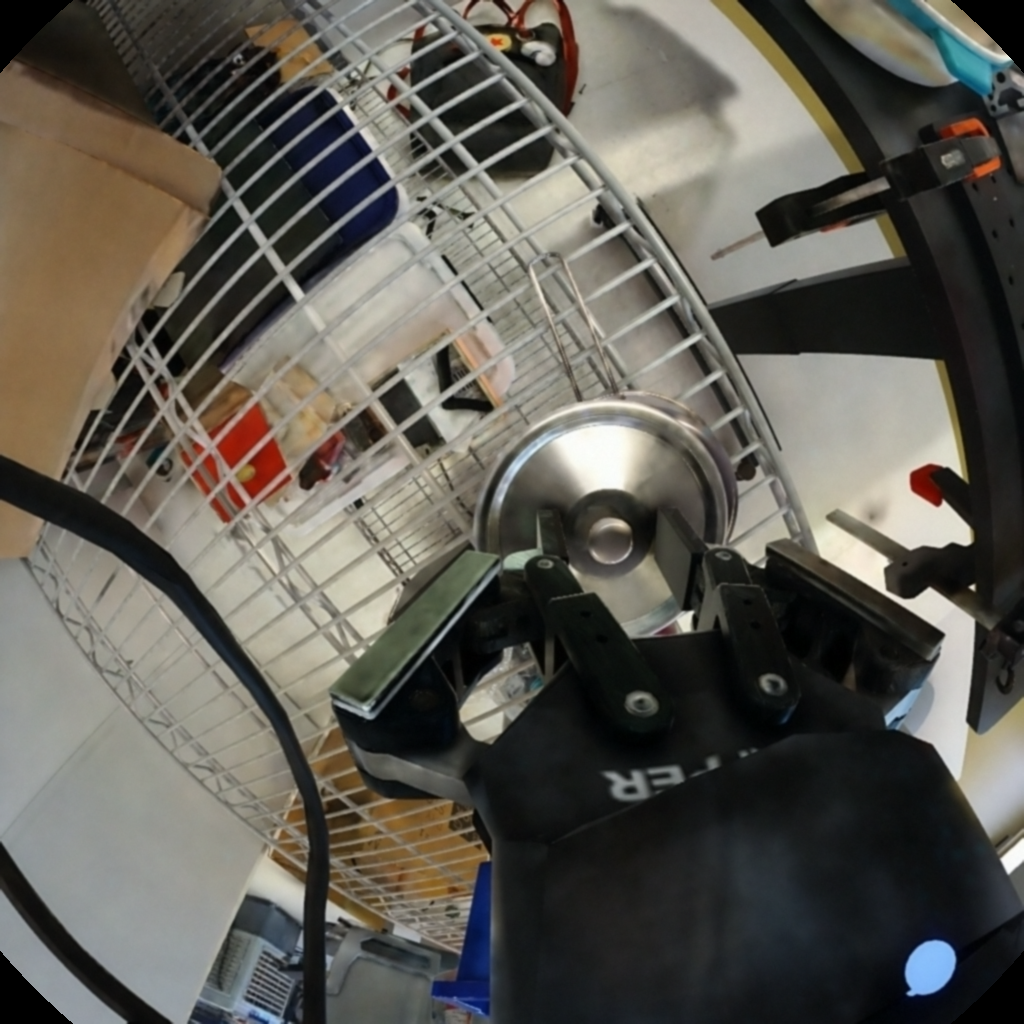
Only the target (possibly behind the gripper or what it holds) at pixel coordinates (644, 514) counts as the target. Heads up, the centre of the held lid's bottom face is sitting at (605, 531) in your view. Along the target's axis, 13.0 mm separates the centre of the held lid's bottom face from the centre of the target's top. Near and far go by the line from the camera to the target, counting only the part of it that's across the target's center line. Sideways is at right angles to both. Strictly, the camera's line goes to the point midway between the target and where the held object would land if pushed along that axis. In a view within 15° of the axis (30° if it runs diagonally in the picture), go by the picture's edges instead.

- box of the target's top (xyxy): [541, 411, 736, 605]
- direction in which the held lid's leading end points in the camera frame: [0.01, -0.27, 0.96]
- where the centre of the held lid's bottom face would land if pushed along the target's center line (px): (600, 520)
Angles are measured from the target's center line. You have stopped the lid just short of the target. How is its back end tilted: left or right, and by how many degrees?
Right, 3°
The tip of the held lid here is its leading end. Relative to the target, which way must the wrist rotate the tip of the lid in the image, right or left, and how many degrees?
Right, 3 degrees
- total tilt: 3°
